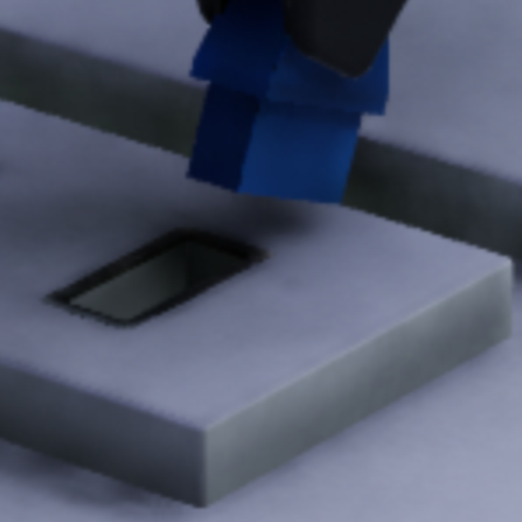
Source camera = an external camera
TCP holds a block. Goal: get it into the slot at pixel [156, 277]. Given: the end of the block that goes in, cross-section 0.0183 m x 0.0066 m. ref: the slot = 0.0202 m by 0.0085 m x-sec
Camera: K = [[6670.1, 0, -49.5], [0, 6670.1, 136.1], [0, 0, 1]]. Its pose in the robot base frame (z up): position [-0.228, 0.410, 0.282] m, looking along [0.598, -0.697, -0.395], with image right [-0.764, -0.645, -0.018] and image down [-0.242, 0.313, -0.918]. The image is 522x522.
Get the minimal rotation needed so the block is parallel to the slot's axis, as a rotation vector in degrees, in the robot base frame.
[-23, 0, 0]
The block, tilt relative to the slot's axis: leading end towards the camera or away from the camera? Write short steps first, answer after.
If it were straight, the block would be seen about 66° from end-on
It's seen about 85° from end-on
Its tail end leans 85 - 66 = 19° away from the camera, so its leading end points towards the camera
Answer: Towards
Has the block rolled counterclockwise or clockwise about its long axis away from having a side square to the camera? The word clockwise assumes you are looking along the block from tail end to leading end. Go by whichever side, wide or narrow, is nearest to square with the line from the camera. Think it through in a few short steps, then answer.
Across its leading end, its midline runs from (237, 183) to (289, 199)
Square to the camera, that would run from (231, 183) to (295, 199)
So it's rolled about 35° clockwise
Answer: Clockwise
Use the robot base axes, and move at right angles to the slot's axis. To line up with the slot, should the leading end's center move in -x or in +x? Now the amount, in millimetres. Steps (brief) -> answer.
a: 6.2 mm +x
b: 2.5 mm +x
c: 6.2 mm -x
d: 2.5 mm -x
Move right ≈ -10.6 mm, along [-0.79, -0.62, 0.00]
Move away from the camera ≈ -9.4 mm, along [0.62, -0.79, 0.00]
x: -10.6 × -0.79 + -9.4 × 0.62 = 2.5 mm
Answer: b
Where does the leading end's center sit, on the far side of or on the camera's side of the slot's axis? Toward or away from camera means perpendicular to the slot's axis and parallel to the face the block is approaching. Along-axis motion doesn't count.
Far side
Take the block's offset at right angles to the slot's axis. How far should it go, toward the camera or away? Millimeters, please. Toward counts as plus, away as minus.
+9.4 mm
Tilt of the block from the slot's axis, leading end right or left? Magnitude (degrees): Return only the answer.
Left, 14°
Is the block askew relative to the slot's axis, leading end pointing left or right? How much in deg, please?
Left, 14°
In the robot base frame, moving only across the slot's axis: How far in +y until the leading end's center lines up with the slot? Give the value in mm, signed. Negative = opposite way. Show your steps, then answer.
Move right ≈ -10.6 mm, along [-0.79, -0.62, 0.00]
Move away from the camera ≈ -9.4 mm, along [0.62, -0.79, 0.00]
y: -10.6 × -0.62 + -9.4 × -0.79 = 14.0 mm
Answer: 14.0
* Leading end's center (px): (263, 191)
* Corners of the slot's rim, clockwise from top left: (58, 300), (186, 233), (253, 255), (126, 322)
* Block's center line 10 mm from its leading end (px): (287, 94)
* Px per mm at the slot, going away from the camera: 4.2
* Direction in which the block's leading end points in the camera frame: [-0.24, 0.97, 0.09]
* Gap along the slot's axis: 5.1 mm
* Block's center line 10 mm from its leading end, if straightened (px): (263, 99)
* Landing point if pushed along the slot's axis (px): (263, 238)
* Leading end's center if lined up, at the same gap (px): (156, 230)
